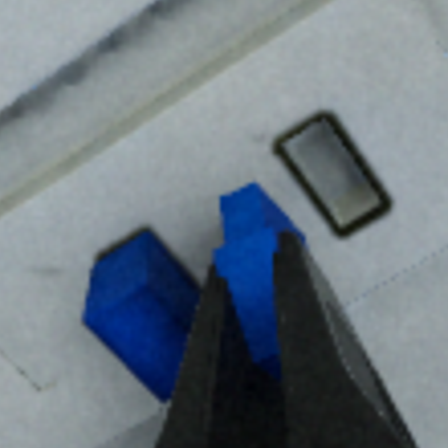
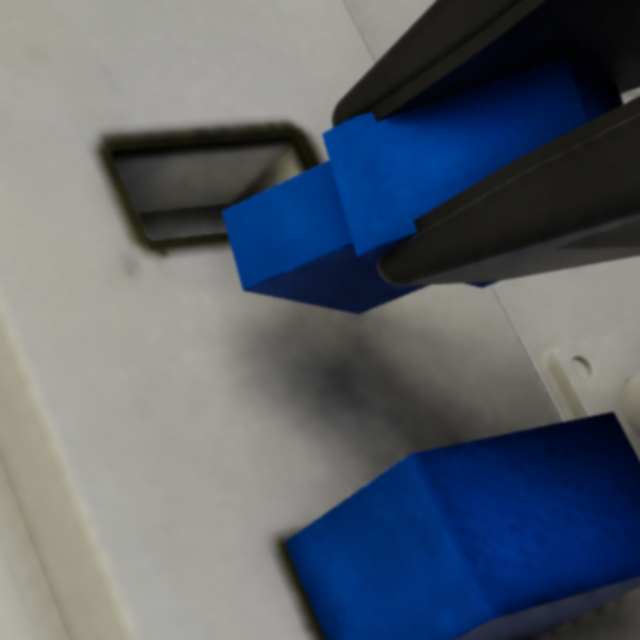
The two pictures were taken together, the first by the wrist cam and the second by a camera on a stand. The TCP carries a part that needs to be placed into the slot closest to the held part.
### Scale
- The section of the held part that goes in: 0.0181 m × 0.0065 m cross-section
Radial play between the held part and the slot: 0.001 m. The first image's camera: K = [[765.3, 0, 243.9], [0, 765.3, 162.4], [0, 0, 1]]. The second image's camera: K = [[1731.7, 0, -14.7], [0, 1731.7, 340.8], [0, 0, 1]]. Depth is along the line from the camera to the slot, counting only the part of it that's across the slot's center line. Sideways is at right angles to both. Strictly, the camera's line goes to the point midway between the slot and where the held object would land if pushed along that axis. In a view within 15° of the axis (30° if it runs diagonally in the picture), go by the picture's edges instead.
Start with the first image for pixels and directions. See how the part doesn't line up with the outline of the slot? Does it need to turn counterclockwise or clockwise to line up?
counterclockwise

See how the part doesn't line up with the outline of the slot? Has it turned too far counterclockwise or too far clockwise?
clockwise

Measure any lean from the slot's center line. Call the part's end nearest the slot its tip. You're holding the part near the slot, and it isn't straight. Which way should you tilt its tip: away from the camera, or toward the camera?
away

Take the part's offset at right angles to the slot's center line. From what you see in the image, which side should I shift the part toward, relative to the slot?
The right

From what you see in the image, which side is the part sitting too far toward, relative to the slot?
The left

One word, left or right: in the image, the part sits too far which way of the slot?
left
